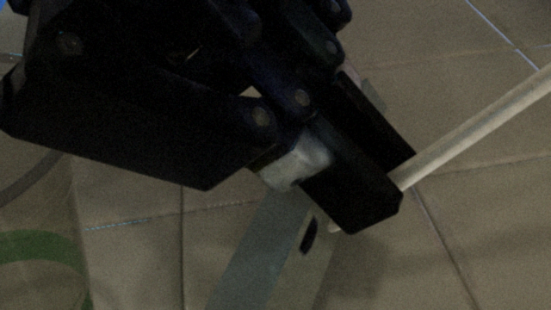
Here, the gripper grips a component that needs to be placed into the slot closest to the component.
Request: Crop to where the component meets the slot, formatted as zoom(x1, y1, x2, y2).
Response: zoom(300, 100, 500, 300)
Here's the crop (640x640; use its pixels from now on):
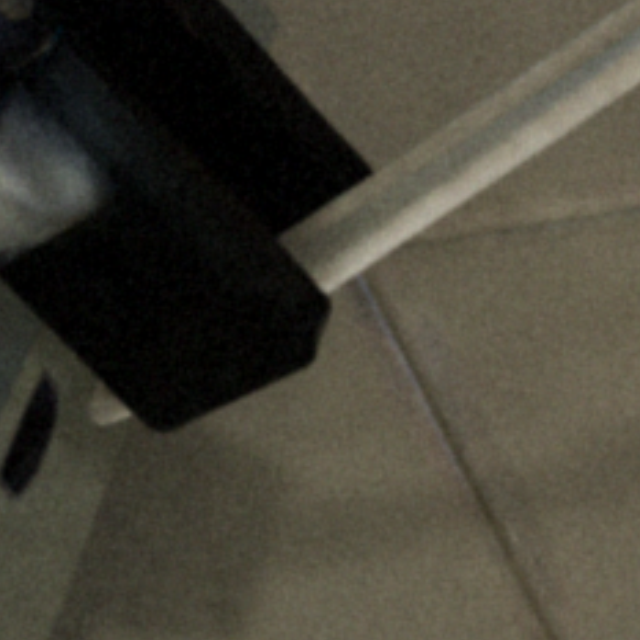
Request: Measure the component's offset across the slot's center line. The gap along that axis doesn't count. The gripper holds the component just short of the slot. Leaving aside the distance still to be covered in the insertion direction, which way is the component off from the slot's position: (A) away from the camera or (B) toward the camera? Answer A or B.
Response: A
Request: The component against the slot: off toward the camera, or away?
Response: away
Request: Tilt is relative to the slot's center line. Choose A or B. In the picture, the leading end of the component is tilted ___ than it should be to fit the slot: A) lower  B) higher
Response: A
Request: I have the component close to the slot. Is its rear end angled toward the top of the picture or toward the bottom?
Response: Top
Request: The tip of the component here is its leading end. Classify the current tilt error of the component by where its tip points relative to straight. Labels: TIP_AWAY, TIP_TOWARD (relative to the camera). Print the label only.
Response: TIP_AWAY
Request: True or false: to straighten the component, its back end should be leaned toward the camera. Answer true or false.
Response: false
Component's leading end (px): (92, 408)
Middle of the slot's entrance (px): (32, 438)
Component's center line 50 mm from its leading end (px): (438, 169)
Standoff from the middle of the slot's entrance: 2.7 mm
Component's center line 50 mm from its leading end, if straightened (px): (524, 264)
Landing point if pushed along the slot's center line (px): (72, 415)
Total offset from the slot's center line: 8.0 mm
